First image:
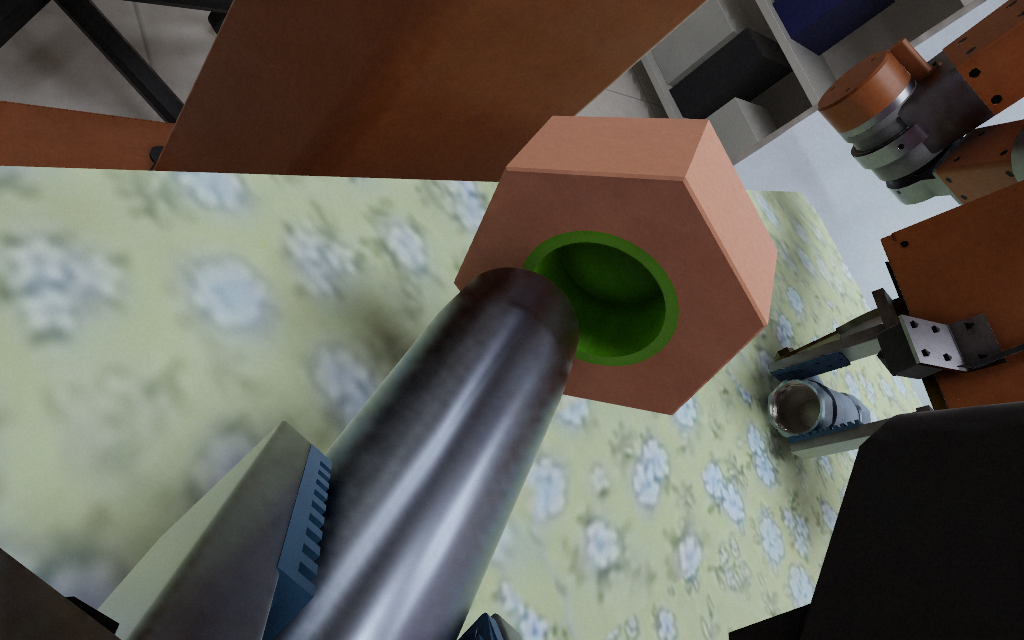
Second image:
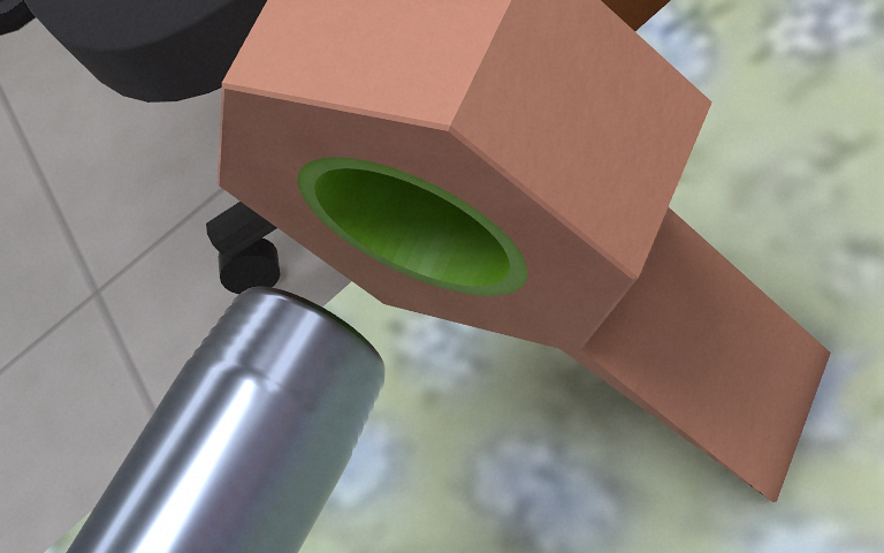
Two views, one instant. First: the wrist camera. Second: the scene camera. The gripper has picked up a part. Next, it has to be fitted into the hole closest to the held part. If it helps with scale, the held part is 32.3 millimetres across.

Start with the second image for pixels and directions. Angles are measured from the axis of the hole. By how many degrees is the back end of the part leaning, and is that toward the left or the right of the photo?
4.1°, toward the left.

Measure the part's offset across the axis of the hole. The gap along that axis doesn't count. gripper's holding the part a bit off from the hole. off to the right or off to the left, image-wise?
to the left

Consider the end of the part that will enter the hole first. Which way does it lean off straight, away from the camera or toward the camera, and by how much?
Away from the camera, 2.5°

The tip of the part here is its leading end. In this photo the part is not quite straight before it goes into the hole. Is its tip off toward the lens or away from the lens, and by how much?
Away from the lens, 2.5°

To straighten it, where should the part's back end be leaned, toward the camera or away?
It should be leaned away from the camera.

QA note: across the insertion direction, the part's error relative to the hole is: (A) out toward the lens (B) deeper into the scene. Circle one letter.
B

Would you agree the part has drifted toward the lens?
No

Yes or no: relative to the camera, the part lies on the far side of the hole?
Yes
